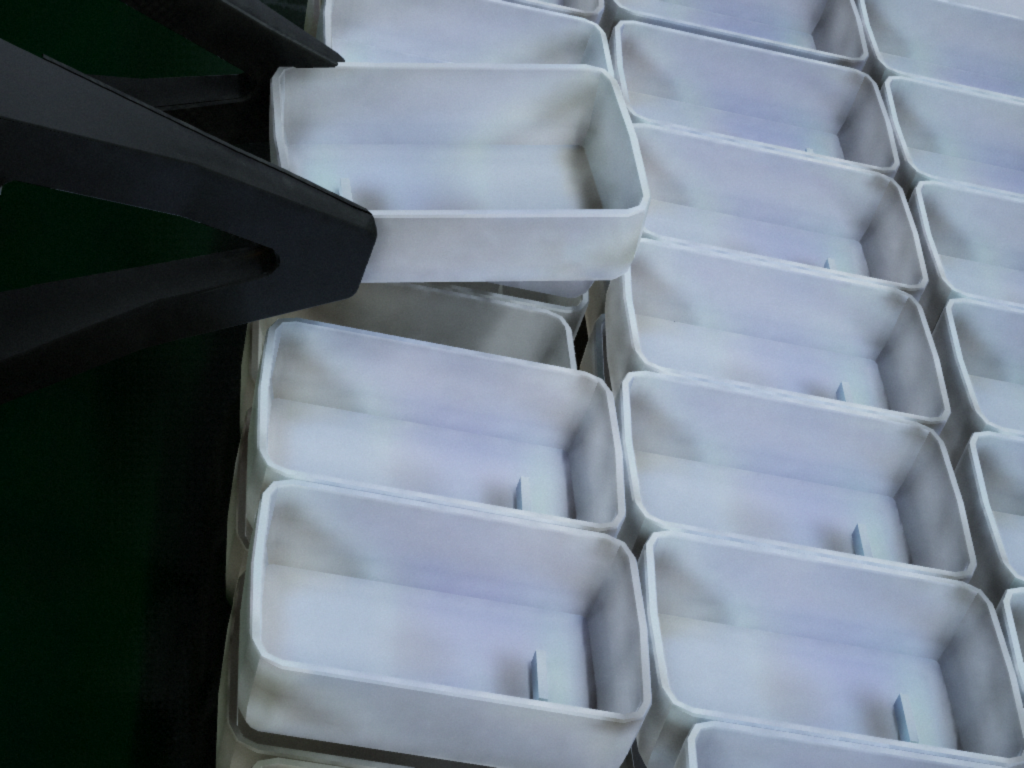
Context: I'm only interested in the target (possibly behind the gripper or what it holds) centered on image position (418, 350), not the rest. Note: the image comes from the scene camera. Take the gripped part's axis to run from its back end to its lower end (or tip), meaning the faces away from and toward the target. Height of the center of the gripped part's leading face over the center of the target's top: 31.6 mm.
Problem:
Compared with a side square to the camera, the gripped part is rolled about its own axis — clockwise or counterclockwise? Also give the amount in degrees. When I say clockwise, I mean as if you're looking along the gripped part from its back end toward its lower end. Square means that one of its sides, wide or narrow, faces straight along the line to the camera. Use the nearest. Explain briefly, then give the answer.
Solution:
Across its lower end, its midline runs from [283, 218] to [607, 217]
Square to the camera, that would run from [284, 195] to [609, 240]
So it's rolled about 13° counterclockwise
Answer: counterclockwise, 13 degrees
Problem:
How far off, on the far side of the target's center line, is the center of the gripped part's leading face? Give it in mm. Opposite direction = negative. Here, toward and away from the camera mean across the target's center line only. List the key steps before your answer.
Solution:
Lower end at [447, 218], target at [418, 350]
Gap along the axis ≈ 31.6 mm
Pushed straight on, it lands at [403, 361]
Its miss has a component of 14.6 px toward the camera
Scale that way ≈ 3.46 px/mm
Offset = 14.6 / 3.46 = 4.2 mm
Answer: -4.2
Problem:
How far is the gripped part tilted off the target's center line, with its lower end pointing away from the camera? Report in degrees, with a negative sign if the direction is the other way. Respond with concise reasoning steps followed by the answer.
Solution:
If it were straight, the gripped part would be seen about 56° from end-on
It's seen about 49° from end-on
Its back end leans 56 - 49 = 7° toward the camera, so its lower end points away from the camera
Answer: 7
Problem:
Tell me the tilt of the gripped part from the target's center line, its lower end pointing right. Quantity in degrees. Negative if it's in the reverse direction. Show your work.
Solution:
Lower end at [447, 218]
10 mm back along its center line: [453, 172]
If it were straight, that would be at [461, 169]
The difference has a component of 7.2 px left
At about 6.09 px/mm, that's 7.2 / 6.09 = 1.2 mm
Its back end leans asin(1.2 / 10) = 7° that way, so its lower end points right
Answer: 7
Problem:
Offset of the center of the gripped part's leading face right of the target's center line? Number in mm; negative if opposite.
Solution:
-1.8
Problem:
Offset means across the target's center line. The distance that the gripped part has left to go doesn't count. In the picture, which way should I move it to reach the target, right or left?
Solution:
right
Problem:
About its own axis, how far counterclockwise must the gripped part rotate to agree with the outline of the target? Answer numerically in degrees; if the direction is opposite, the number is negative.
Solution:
-8
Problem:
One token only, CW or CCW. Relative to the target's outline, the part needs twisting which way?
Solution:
CW
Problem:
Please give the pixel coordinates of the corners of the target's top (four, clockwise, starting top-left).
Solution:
[256, 251], [574, 313], [587, 453], [244, 391]
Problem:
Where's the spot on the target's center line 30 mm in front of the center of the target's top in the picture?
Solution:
[459, 215]
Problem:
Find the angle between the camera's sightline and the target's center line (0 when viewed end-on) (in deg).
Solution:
53 degrees
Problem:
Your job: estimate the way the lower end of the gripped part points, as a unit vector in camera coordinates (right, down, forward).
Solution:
[-0.12, 0.70, 0.70]
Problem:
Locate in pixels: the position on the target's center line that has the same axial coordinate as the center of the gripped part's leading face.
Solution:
[461, 207]
